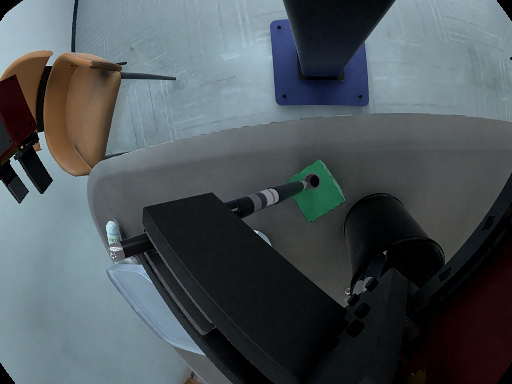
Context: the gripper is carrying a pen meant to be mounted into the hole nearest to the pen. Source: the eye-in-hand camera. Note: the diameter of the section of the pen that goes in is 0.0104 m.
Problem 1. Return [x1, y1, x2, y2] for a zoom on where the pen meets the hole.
[250, 130, 350, 230]
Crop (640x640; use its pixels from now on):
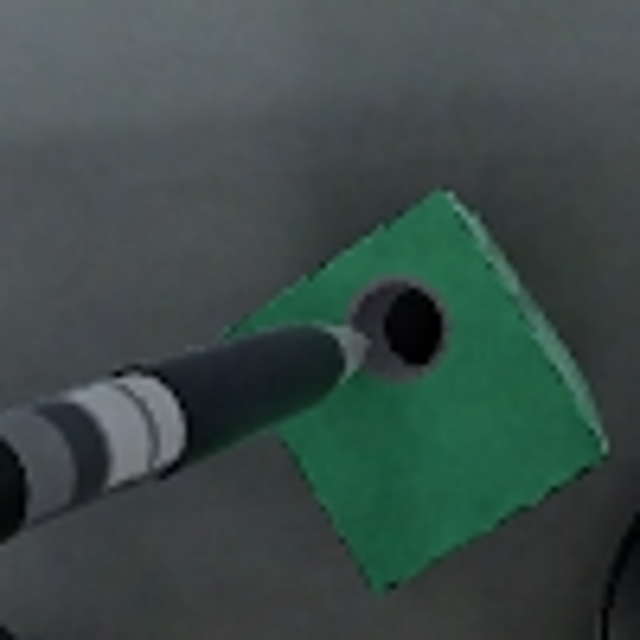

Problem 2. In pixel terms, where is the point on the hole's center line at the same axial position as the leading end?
(395, 329)

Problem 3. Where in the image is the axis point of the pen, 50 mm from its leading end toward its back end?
(151, 421)

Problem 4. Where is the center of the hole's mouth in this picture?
(397, 328)

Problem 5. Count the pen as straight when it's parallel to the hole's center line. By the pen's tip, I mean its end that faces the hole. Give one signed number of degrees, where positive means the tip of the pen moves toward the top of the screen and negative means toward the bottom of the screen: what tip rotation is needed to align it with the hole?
-7.4

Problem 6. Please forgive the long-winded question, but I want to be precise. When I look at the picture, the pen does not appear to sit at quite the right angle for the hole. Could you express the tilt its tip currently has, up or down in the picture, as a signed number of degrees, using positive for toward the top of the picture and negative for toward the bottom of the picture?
+7.4°

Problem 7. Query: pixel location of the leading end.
(359, 343)

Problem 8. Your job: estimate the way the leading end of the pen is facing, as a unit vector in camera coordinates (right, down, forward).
[0.59, -0.18, 0.79]

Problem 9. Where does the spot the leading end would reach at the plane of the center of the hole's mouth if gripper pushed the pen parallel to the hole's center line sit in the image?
(362, 342)
